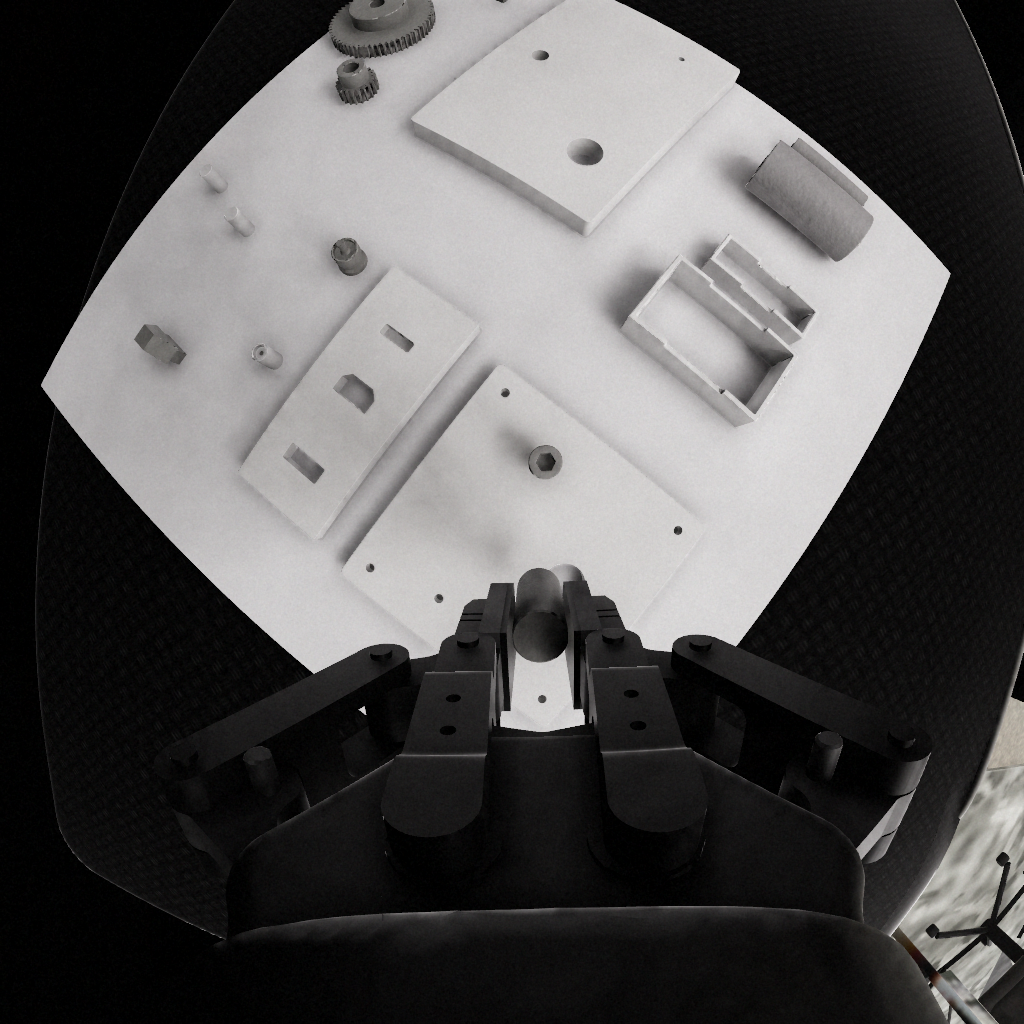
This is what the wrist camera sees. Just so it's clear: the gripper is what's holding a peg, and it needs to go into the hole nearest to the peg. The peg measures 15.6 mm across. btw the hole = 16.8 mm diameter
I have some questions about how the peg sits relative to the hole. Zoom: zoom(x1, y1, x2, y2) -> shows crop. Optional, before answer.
zoom(440, 490, 630, 680)
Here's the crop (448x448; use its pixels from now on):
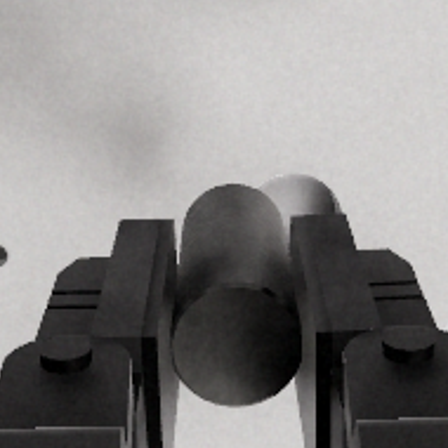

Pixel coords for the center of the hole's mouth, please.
[293, 222]

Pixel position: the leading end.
[233, 232]

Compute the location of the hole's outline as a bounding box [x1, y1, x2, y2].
[243, 173, 341, 270]

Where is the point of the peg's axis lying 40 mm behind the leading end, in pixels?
[235, 320]

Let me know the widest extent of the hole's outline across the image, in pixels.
99 px

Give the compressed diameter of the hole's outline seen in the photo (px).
95 px

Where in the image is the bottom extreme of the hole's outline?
[292, 271]

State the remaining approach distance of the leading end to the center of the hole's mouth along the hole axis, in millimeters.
Hard to tell when looking along the axis: probably 9 to 31 mm. A side view would help.

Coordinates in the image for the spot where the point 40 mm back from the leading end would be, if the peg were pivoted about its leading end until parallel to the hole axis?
[247, 288]

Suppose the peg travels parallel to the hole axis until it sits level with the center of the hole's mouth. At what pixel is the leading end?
[227, 210]

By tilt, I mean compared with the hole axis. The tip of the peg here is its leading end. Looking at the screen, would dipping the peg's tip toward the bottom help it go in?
Yes

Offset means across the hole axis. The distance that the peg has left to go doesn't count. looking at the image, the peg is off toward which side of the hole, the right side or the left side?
the left side

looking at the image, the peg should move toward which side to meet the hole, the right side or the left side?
the right side

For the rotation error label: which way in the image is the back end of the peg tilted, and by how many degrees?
Left, 2°

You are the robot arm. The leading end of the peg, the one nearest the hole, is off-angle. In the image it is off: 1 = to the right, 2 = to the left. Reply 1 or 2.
1

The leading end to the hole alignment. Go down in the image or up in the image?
down
